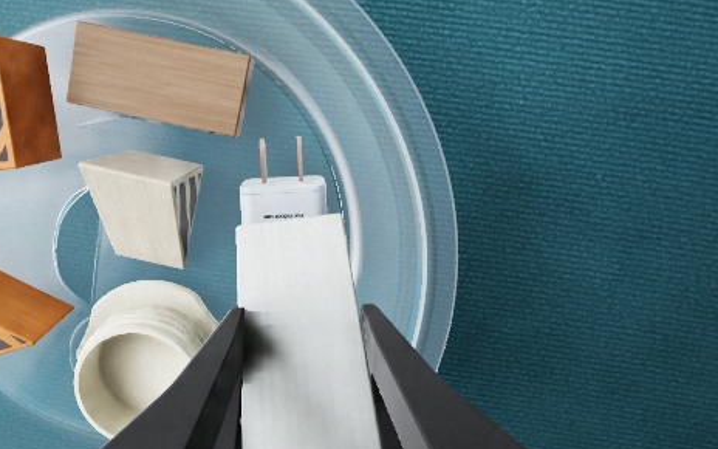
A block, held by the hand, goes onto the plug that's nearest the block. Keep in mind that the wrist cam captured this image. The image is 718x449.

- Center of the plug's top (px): (285, 249)
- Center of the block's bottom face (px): (299, 291)
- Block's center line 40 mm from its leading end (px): (300, 398)
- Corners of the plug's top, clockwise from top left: (241, 187), (321, 183), (327, 309), (250, 312)
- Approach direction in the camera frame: [0.06, -0.15, 0.99]
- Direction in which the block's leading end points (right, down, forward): [0.05, -0.22, 0.97]
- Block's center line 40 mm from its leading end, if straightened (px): (299, 384)
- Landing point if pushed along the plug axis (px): (298, 255)
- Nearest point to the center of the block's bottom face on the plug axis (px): (282, 284)
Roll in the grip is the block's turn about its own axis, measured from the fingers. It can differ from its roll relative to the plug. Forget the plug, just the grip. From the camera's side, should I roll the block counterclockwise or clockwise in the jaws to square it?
clockwise
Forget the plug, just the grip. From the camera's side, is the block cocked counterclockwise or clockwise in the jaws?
counterclockwise
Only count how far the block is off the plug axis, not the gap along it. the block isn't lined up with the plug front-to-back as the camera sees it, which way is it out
back, away from the camera
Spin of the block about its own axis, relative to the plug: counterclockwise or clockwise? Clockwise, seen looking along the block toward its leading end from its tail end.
Counterclockwise
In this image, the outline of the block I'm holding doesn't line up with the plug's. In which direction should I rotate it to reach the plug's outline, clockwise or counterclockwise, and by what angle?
Clockwise, 5°.
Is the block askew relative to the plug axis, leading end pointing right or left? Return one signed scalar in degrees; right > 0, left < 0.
0
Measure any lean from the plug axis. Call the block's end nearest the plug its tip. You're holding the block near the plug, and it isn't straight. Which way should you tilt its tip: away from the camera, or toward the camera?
away
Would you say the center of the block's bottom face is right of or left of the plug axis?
Right
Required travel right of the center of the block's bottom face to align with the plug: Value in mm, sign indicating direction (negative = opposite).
-5
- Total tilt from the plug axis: 4°
